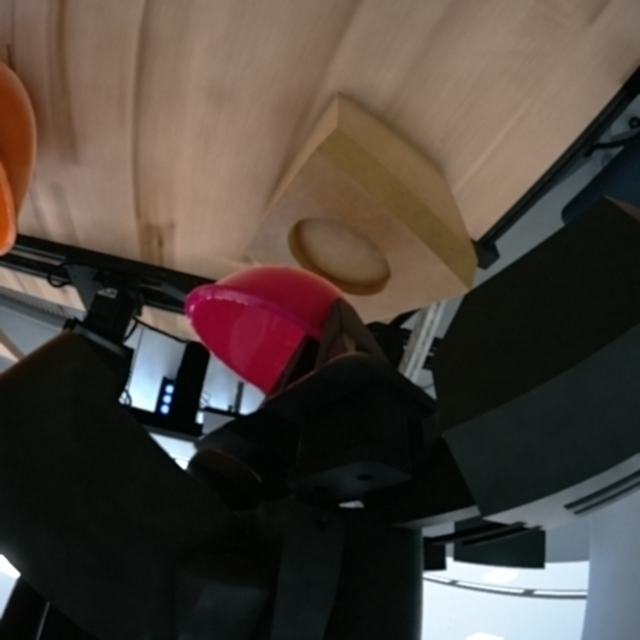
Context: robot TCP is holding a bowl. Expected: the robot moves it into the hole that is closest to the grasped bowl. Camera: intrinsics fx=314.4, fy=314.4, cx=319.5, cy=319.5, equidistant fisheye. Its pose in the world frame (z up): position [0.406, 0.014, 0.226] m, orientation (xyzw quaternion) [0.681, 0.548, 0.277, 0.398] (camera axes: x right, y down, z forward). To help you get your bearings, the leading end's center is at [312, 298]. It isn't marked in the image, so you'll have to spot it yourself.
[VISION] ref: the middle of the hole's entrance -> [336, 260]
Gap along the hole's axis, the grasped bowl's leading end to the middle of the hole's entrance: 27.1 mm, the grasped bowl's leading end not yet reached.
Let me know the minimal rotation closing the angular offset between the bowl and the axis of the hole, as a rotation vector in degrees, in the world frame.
[4, 7, 3]

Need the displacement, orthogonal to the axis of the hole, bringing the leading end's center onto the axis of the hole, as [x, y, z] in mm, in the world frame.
[-7.8, 5.7, 2.5]

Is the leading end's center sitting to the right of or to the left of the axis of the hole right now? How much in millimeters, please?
1.3 mm left

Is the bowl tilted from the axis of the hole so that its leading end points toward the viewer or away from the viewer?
away

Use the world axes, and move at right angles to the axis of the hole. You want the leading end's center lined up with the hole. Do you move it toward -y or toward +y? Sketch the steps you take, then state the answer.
Move to the right ≈ 1.3 mm, along [0.52, 0.79, 0.34]
Move away from the viewer ≈ -9.9 mm, along [0.86, -0.47, -0.21]
y: 1.3 × 0.79 + -9.9 × -0.47 = 5.7 mm
Final answer: +y

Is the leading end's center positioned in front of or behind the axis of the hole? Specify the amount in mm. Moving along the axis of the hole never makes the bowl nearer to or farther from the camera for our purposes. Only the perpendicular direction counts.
9.9 mm behind

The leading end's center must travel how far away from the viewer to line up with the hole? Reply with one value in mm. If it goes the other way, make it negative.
-9.9
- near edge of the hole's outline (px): [355, 228]
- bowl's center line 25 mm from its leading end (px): [294, 329]
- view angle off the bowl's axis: 56°
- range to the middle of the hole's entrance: 20.0 cm
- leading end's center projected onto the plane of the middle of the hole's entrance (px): [330, 266]
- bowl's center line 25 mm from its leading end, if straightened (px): [293, 331]
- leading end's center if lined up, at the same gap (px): [317, 293]
